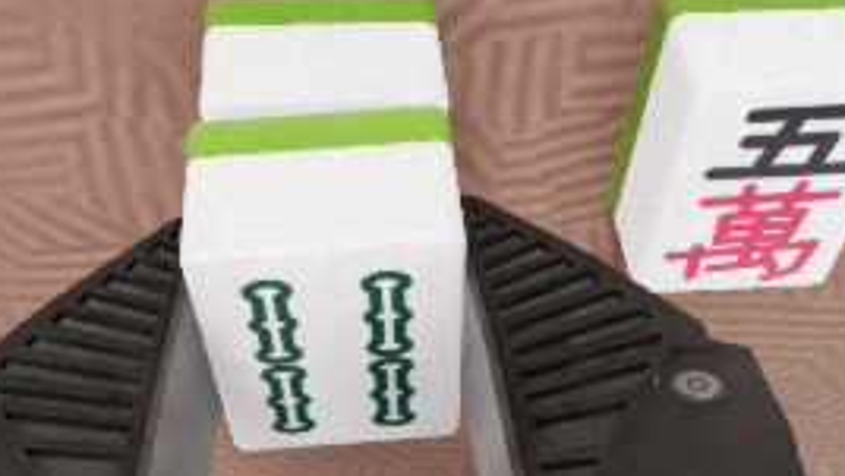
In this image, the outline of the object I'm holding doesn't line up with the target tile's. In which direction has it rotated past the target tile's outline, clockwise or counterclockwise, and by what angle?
Counterclockwise, 4°.

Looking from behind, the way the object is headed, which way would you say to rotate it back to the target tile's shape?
Clockwise.

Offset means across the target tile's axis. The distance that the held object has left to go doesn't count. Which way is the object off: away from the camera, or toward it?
toward
